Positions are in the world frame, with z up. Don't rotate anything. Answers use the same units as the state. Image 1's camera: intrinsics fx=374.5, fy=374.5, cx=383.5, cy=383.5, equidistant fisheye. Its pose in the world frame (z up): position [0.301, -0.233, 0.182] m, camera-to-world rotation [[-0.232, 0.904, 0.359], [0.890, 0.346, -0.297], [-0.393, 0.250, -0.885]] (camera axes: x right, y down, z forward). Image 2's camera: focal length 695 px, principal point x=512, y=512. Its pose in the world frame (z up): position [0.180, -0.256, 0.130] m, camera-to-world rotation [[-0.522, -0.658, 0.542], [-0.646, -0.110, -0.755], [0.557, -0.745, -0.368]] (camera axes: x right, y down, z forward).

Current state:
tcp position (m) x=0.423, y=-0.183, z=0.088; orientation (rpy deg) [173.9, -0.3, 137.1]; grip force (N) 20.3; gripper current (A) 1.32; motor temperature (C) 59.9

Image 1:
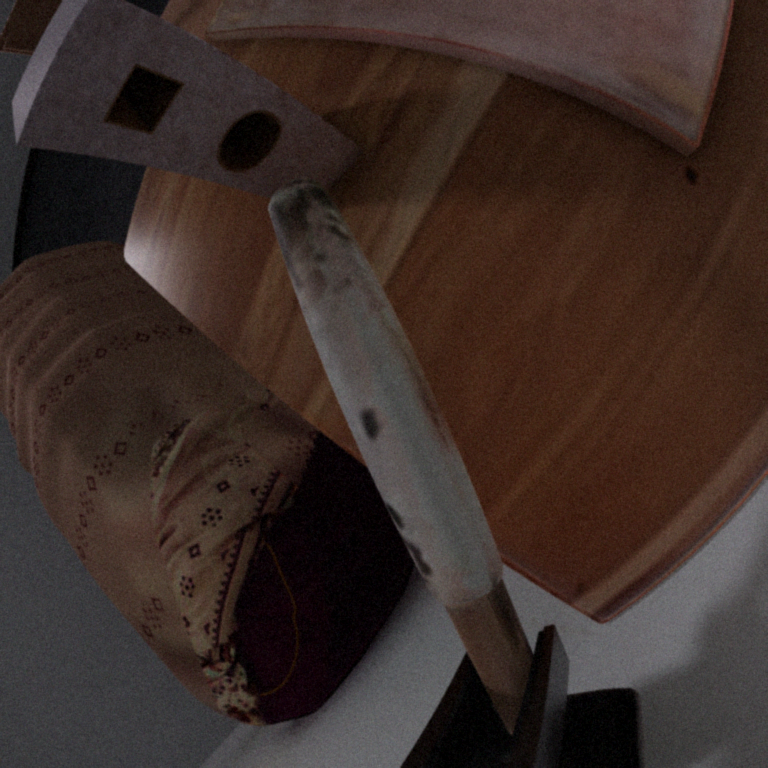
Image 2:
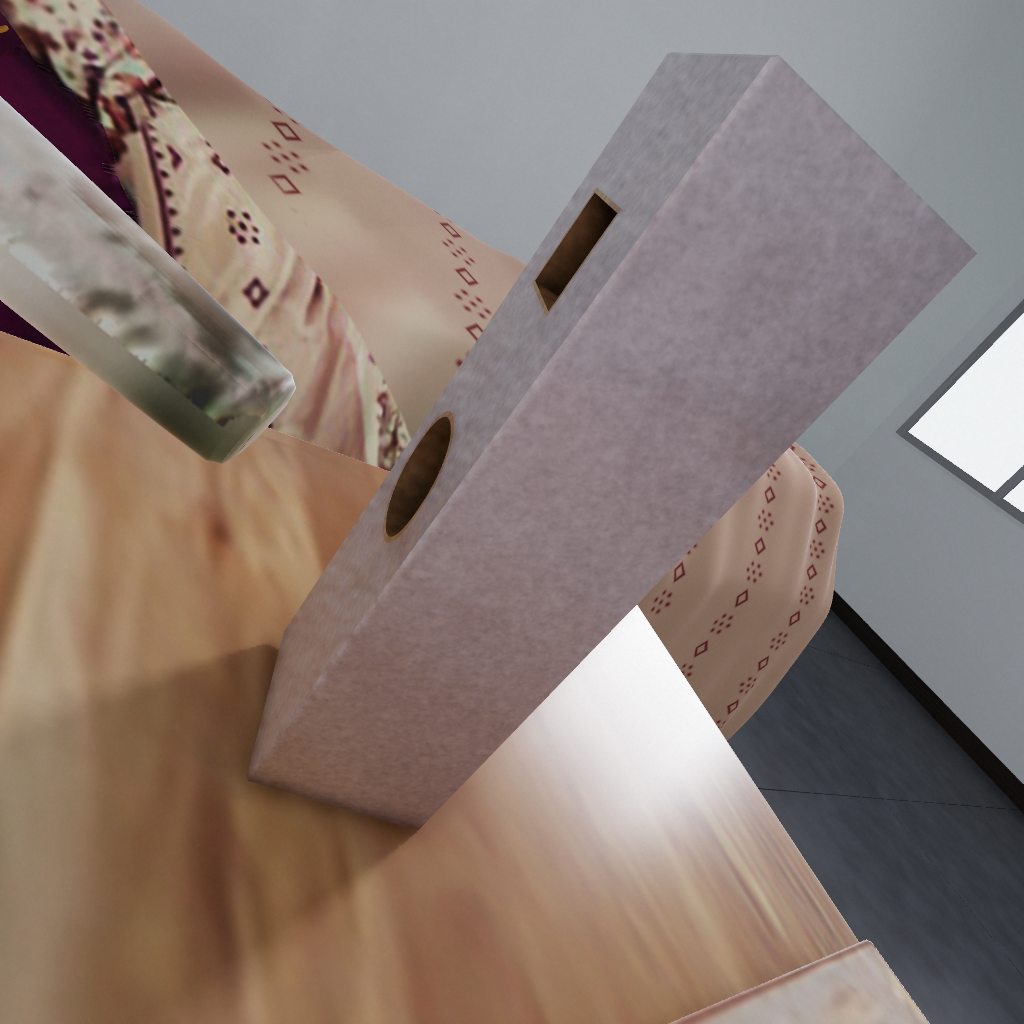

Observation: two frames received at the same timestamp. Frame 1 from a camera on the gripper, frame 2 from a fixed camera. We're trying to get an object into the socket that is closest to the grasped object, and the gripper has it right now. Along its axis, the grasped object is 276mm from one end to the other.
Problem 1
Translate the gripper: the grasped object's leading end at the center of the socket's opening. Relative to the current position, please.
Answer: x=-0.020, y=-0.023, z=0.009
